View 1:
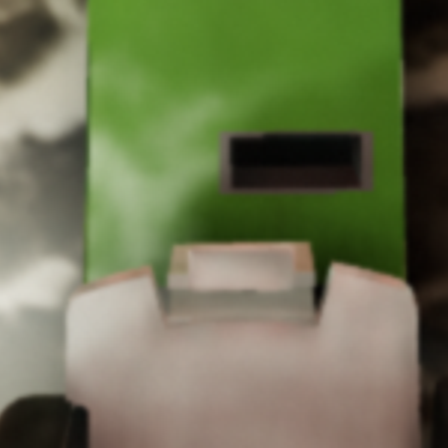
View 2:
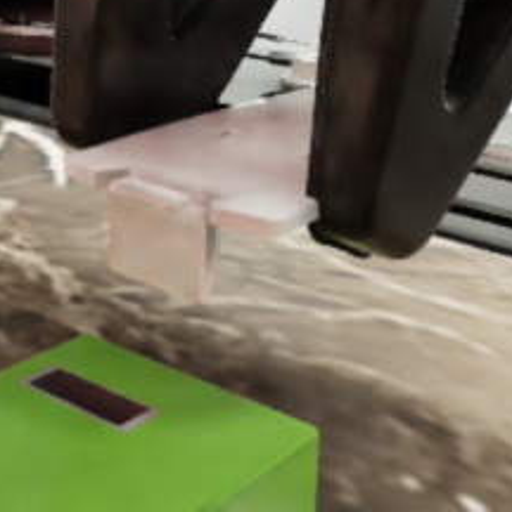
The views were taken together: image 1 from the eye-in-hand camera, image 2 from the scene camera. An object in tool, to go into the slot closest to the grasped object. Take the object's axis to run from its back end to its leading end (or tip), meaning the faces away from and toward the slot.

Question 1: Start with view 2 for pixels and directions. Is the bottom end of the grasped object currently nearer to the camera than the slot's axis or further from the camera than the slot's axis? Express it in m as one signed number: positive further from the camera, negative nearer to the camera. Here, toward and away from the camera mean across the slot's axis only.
0.000

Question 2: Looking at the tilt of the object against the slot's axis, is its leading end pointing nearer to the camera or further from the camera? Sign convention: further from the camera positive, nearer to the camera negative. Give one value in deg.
1

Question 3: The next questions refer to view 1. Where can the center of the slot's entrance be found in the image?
(296, 161)

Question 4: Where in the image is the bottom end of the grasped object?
(241, 252)

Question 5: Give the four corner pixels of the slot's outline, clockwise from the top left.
(231, 136), (361, 134), (361, 187), (231, 189)

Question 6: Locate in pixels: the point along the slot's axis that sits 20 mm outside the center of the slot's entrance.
(315, 247)

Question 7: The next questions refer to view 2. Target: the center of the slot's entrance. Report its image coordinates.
(87, 395)

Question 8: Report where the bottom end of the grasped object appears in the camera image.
(158, 285)

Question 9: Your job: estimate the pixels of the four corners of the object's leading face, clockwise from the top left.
(107, 272), (121, 266), (211, 300), (198, 306)

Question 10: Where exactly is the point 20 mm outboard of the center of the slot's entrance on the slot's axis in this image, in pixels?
(95, 185)

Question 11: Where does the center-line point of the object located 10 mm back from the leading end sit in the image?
(163, 180)

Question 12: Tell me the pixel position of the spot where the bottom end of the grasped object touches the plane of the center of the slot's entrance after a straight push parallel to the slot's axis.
(153, 401)

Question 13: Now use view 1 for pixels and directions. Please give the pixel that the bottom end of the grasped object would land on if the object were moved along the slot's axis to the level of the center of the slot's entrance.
(238, 204)

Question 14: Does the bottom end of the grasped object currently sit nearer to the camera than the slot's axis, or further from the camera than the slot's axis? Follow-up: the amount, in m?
Further, 0.003 m

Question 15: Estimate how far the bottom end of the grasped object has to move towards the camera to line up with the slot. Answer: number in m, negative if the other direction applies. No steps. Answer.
0.003
